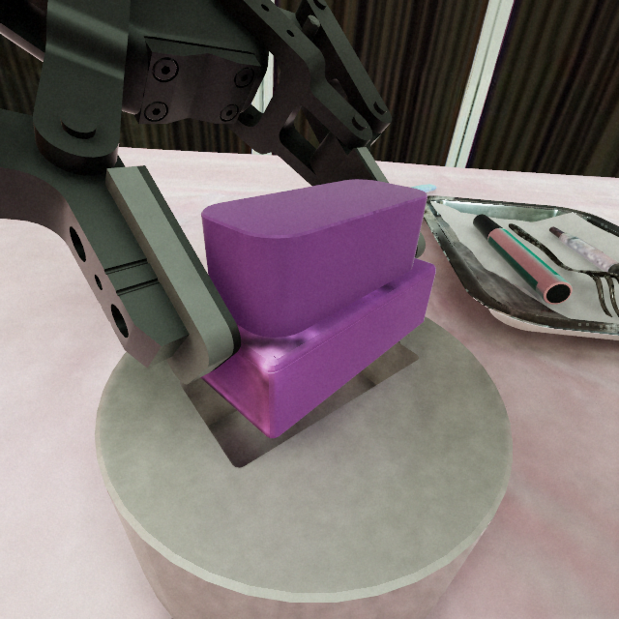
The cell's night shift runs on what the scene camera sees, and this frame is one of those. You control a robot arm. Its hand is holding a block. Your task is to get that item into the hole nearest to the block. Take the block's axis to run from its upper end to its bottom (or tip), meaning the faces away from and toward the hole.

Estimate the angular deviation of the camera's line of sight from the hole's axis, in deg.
48
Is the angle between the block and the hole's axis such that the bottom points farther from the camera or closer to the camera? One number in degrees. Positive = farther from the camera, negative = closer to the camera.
-1
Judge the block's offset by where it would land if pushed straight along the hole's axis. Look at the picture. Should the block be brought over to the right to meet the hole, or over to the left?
left
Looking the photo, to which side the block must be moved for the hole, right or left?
Left
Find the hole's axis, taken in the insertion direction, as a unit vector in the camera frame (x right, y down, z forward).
[-0.06, 0.84, 0.53]
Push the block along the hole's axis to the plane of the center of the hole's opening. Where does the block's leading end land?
(317, 368)
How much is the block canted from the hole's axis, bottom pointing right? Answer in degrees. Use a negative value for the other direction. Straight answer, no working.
1
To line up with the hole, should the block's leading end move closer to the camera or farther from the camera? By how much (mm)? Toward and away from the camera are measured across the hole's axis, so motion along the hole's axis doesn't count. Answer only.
0.3 mm closer
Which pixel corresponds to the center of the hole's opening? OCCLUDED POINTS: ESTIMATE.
(308, 368)
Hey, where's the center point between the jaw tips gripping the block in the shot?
(325, 299)
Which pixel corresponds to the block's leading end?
(320, 340)
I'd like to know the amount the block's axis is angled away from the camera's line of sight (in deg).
54
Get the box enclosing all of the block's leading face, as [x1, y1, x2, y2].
[186, 286, 425, 442]
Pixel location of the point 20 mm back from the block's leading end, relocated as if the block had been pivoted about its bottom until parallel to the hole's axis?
(326, 275)
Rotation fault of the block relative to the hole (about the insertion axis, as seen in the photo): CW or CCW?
CCW
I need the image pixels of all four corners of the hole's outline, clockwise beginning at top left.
(177, 380), (348, 310), (421, 357), (236, 471)
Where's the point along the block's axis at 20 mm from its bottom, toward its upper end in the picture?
(324, 274)
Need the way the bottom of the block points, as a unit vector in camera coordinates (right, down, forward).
[-0.04, 0.86, 0.51]
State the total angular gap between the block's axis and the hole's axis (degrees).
2
